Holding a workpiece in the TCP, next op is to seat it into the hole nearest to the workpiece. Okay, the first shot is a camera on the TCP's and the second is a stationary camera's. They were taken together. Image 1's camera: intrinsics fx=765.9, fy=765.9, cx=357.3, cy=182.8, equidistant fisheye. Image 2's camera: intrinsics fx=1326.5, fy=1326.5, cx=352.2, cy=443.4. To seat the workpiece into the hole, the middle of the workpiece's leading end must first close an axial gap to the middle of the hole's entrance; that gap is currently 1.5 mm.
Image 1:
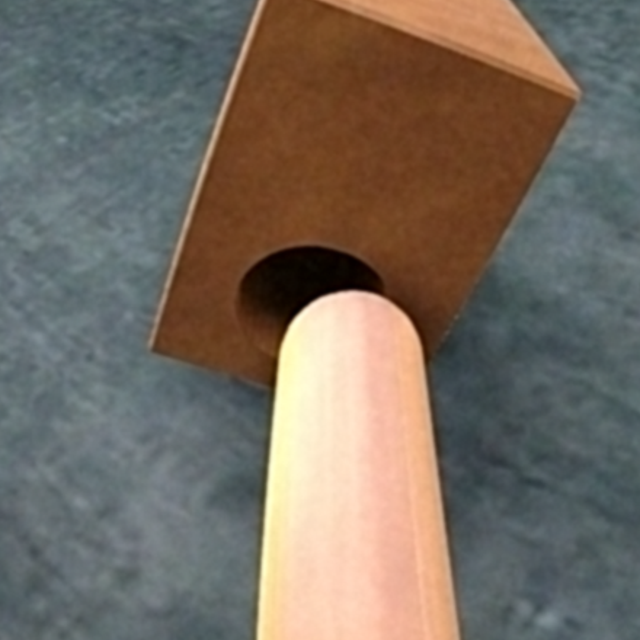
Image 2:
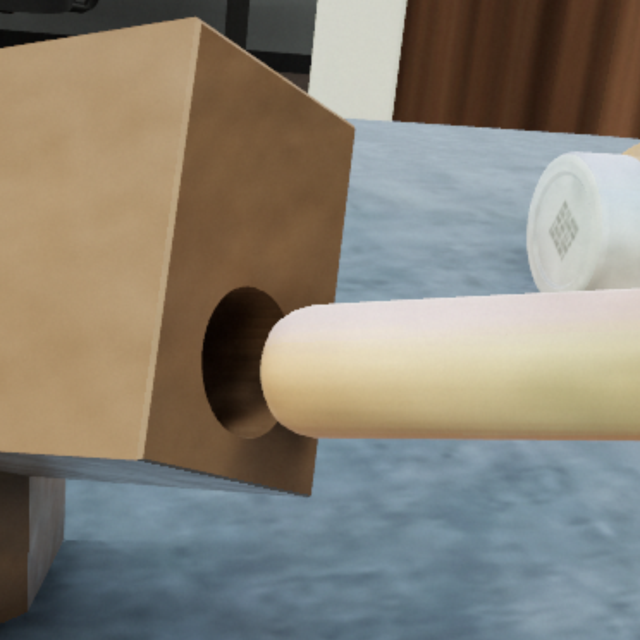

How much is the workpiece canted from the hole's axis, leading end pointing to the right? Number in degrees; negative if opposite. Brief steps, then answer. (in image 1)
Leading end at [350, 330]
20 mm back along its center line: [357, 463]
If it were straight, that would be at [354, 467]
The difference has a component of 2.7 px to the right
At about 10.87 px/mm, that's 2.7 / 10.87 = 0.2 mm
Its back end leans asin(0.2 / 20) = 1° that way, so its leading end points to the left
=> -1
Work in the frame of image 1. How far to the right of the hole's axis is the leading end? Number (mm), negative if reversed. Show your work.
Leading end at [350, 330], hole at [312, 309]
Gap along the axis ≈ 1.5 mm
Pushed straight in, it lands at [349, 321]
Its miss has a component of 37.2 px to the right
Scale that way ≈ 8.85 px/mm
Offset = 37.2 / 8.85 = 4.2 mm
=> 4.2
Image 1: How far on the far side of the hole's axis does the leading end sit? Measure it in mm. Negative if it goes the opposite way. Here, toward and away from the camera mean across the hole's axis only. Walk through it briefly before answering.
Image 1: leading end at [350, 330], hole at [312, 309]
Image 2: leading end at [283, 372], hole at [250, 362]
Let g be the gap along the axis, d the offset away from image 1's camera, and s the offset to the right in image 1
s ≈ 4.2 mm
In image 1 it looks 2.2 mm out along the axis: 0.62 g + 0.78 d - 0.03 s = 2.2
In image 2 it looks 1.1 mm across the axis (down is positive): 0.99 d - 0.16 s = 1.1
Solving: g = 1.5 mm, d = 1.8 mm
=> 1.8
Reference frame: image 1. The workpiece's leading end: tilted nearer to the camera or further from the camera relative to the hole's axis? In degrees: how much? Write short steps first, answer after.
If it were straight, the workpiece would be seen about 40° from end-on
It's seen about 39° from end-on
Its back end leans 40 - 39 = 1° nearer to the camera, so its leading end points further from the camera
=> 1 degree further
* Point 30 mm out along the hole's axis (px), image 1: [307, 530]
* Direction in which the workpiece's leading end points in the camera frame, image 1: [-0.04, -0.46, 0.89]
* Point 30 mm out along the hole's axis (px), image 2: [488, 365]
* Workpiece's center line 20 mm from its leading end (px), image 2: [436, 370]
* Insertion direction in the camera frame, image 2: [-0.85, -0.04, 0.53]
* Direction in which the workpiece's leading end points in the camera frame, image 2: [-0.85, -0.02, 0.52]
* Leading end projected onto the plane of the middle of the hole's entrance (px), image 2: [272, 372]
